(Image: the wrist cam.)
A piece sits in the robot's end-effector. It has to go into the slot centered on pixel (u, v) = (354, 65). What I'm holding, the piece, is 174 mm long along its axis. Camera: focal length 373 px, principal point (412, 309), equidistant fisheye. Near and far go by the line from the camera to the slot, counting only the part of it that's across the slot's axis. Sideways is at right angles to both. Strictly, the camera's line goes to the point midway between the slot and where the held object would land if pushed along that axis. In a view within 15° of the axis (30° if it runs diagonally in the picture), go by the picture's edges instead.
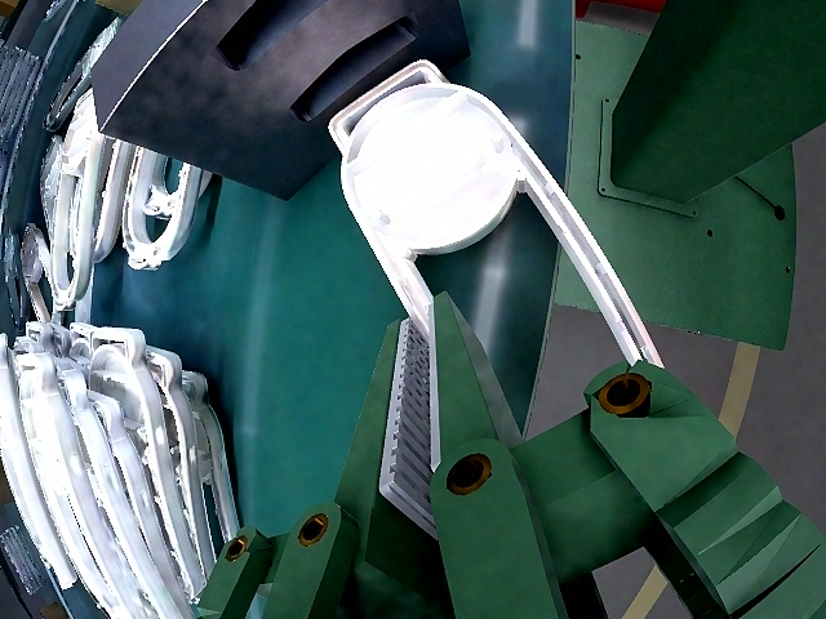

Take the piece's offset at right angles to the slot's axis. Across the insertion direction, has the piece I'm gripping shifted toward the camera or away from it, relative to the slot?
It has shifted away from the camera.
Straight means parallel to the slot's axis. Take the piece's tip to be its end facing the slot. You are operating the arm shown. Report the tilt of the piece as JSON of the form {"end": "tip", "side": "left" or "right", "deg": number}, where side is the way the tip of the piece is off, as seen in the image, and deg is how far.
{"end": "tip", "side": "right", "deg": 5}
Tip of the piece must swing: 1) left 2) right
1
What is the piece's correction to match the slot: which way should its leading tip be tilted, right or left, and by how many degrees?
Left, 5 degrees
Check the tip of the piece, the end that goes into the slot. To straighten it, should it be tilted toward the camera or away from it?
Toward the camera
